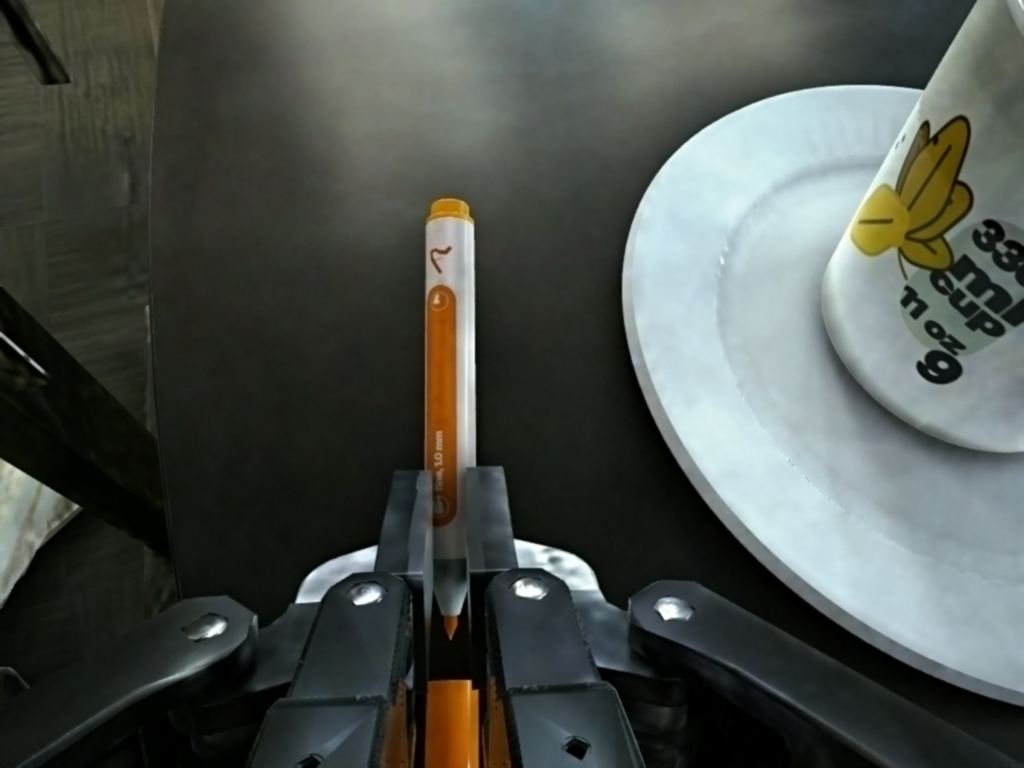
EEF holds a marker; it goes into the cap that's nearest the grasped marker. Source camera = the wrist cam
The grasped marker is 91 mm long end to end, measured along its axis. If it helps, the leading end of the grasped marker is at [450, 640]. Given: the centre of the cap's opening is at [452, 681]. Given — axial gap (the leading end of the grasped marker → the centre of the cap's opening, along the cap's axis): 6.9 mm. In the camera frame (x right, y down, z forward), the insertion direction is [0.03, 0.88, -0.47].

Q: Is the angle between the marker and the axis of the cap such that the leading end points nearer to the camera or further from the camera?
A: Further
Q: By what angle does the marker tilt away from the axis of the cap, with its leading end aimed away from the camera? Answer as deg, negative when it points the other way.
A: 18.4
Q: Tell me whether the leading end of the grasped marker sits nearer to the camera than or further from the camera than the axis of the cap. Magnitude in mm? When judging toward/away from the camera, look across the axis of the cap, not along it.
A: Can't tell exactly from this view: probably between 16.0 mm nearer and 4.0 mm nearer. I'd look again from closer, or from another side.
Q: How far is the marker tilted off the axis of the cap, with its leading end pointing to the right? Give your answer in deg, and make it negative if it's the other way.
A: 1.0
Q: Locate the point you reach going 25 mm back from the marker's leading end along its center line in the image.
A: [450, 511]
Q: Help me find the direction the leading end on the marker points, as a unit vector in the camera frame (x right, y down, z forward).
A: [0.02, 0.99, -0.16]
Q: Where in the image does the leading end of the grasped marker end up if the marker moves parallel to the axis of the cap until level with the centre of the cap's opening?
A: [450, 679]
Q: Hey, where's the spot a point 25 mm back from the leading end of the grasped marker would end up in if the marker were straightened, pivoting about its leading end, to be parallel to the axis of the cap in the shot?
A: [452, 516]
